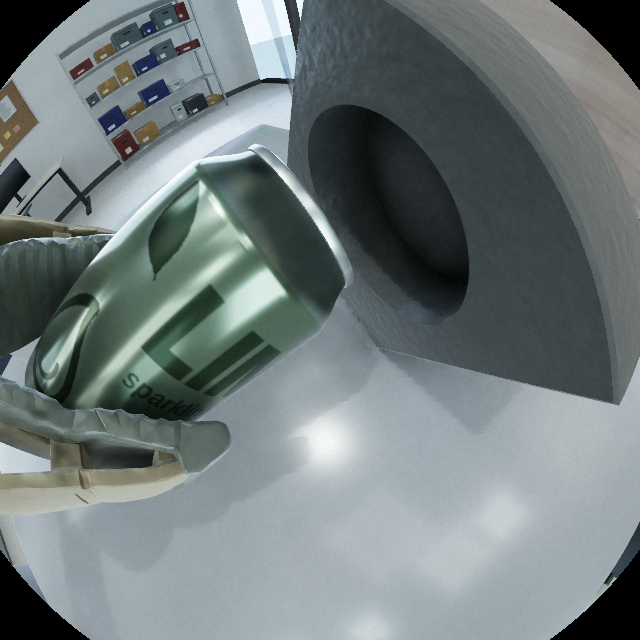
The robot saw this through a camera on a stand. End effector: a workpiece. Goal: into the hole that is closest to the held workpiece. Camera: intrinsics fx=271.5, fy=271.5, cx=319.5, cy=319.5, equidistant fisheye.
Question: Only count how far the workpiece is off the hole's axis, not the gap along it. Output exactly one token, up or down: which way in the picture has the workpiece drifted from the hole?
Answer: up

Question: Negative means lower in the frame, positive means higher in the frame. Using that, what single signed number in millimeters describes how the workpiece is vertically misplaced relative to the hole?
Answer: +12.1 mm

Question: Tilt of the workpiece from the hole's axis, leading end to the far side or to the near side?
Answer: Near side

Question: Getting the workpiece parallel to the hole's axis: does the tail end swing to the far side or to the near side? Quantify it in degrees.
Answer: Near side, 7 degrees

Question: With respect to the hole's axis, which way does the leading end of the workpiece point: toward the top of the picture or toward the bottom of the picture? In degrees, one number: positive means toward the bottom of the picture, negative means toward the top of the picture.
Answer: -6

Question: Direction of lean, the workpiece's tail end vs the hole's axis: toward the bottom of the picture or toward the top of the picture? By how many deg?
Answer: Down, 6 degrees

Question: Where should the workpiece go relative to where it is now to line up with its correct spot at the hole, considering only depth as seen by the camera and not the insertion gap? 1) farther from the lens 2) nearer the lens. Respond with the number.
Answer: 2
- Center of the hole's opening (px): (371, 223)
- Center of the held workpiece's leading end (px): (302, 214)
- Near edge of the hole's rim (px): (453, 200)
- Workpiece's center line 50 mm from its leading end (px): (179, 310)
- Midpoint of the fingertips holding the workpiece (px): (187, 335)
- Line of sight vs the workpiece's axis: 81 degrees
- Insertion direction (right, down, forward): [0.84, -0.53, 0.12]
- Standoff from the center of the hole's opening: 14.6 mm
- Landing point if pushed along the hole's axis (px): (340, 195)
